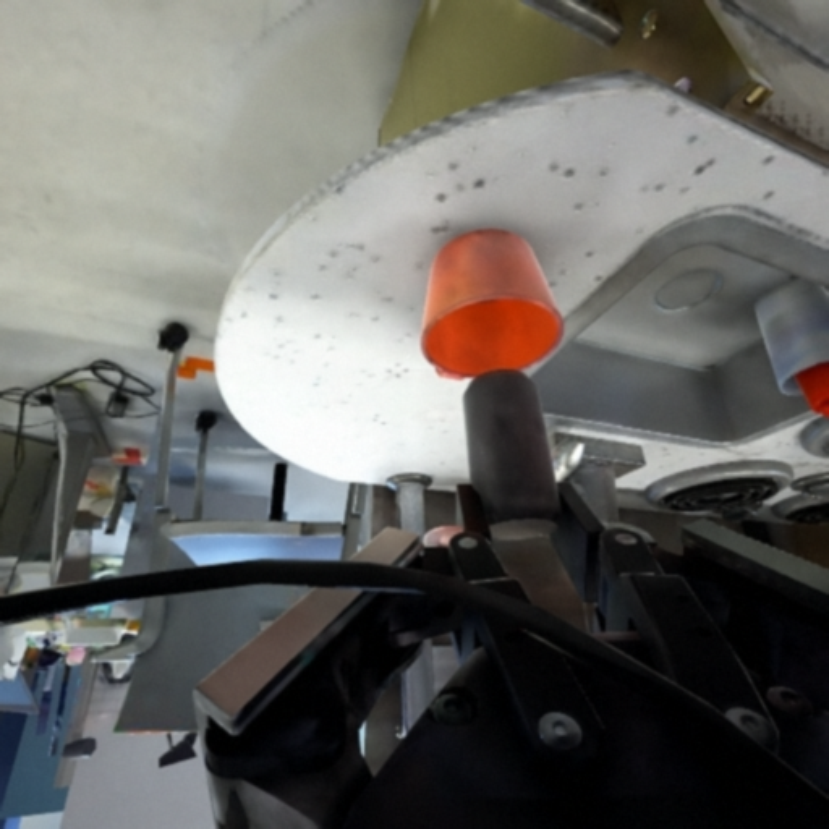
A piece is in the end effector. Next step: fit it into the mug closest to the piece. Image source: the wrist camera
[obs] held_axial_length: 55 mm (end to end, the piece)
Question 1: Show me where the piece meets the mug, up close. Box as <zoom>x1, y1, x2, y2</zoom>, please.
<zoom>300, 190, 700, 590</zoom>
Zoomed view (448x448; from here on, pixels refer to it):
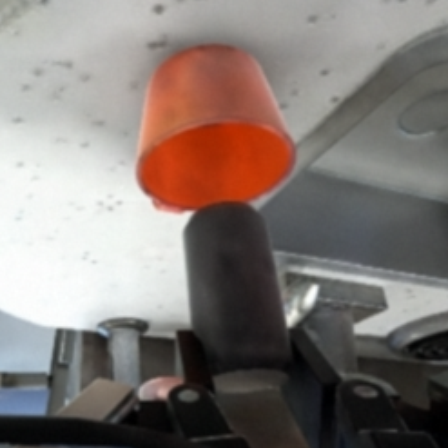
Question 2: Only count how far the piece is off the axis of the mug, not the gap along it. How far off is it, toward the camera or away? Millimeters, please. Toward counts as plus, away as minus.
+3 mm
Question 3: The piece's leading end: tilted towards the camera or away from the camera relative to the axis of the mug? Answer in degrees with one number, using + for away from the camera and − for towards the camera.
+3
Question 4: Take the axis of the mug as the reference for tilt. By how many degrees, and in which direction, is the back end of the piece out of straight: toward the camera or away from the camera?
3°, toward the camera
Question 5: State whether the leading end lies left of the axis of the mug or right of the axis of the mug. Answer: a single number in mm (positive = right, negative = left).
+1
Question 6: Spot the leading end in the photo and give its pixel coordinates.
(222, 221)
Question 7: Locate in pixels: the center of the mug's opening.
(214, 171)
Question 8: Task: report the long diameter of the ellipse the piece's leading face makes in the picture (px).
75 px
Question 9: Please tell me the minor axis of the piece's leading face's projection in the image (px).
39 px
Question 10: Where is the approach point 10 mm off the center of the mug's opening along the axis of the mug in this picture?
(217, 195)
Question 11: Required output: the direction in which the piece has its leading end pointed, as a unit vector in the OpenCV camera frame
[-0.03, -0.87, 0.50]
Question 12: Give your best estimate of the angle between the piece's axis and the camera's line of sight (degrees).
58 deg
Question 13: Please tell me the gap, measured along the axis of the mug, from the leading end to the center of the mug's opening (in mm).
23 mm
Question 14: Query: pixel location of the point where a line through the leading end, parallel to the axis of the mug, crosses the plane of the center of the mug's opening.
(216, 165)
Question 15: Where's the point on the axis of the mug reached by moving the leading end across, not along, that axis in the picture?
(221, 226)
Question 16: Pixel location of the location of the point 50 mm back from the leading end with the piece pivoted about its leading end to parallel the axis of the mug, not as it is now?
(241, 368)
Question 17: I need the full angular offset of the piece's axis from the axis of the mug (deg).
3 deg
